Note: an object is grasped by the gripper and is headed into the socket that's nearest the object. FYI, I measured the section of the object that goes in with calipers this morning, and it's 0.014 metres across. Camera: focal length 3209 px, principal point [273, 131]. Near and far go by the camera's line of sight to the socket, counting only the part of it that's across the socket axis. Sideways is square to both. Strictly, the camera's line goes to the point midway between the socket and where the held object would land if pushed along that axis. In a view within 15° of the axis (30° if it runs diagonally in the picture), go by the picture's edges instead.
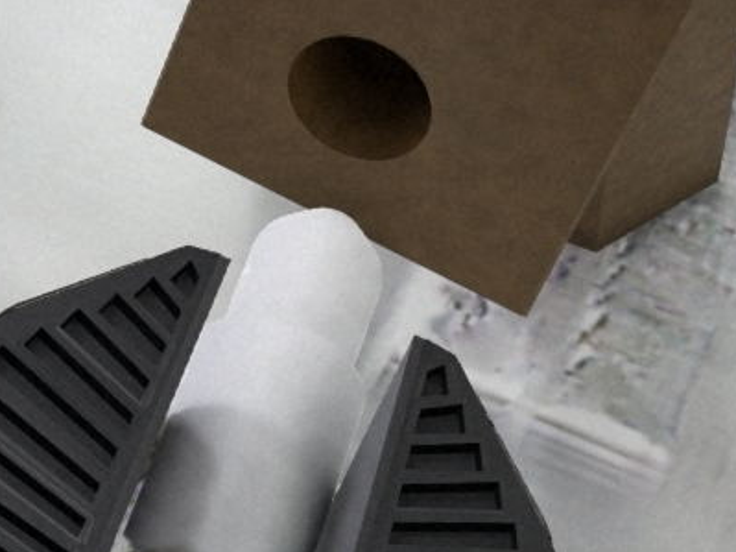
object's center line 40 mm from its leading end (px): [223, 520]
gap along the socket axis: 14.7 mm
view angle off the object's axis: 48°
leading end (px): [331, 228]
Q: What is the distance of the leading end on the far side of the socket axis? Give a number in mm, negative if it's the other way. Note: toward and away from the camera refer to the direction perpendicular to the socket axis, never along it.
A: 4.8
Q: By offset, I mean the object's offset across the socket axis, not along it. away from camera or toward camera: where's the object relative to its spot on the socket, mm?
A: away from camera, 4.8 mm
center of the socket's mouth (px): [359, 99]
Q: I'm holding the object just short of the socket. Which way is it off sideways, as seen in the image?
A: Right.
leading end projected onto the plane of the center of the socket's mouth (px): [375, 146]
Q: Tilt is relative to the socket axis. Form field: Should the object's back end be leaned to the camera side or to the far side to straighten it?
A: The back end should be leaned 5° to the camera side.
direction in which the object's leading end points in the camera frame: [0.27, -0.68, 0.68]
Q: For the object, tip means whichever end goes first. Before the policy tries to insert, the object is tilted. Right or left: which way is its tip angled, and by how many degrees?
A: Left, 6 degrees
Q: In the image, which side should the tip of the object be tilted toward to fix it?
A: Right
